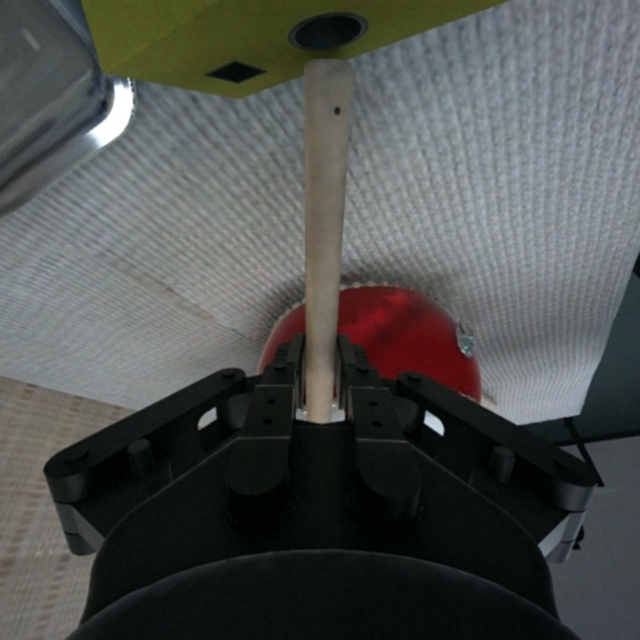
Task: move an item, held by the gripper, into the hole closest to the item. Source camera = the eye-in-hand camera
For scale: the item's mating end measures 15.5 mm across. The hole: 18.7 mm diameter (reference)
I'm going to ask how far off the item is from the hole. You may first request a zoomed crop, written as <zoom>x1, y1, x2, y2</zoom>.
<zoom>200, 0, 470, 270</zoom>
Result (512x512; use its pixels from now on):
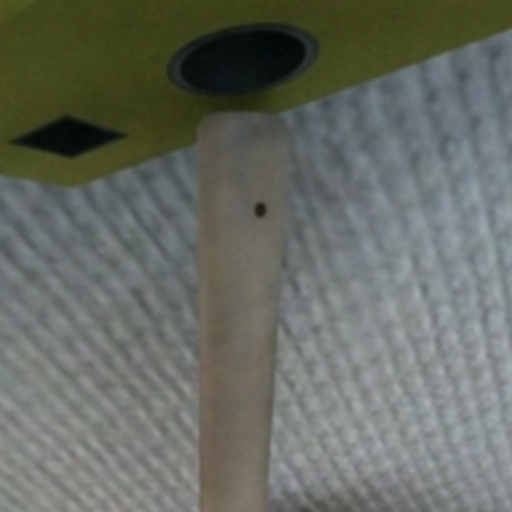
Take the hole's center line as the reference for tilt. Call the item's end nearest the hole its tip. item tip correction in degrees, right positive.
-7
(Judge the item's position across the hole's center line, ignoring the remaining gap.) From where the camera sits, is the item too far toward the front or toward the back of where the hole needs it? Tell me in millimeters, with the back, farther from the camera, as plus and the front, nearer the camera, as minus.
+9.1 mm
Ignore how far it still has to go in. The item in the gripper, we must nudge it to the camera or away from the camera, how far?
To the camera, 9.1 mm.
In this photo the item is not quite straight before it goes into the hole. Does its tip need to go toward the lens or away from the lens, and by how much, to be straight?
Away from the lens, 9°
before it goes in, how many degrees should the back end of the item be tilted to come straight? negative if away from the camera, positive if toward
+9°
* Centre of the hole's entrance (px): (242,63)
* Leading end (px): (244,115)
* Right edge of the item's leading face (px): (289,116)
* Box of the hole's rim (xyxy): [179, 30, 306, 91]
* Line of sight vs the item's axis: 83 degrees
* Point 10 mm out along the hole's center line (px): (248,147)
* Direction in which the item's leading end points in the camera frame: [0.02, -0.83, -0.55]
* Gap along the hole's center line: 0.0033 m
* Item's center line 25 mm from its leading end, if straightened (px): (256,287)
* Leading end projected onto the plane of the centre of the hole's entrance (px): (242,89)
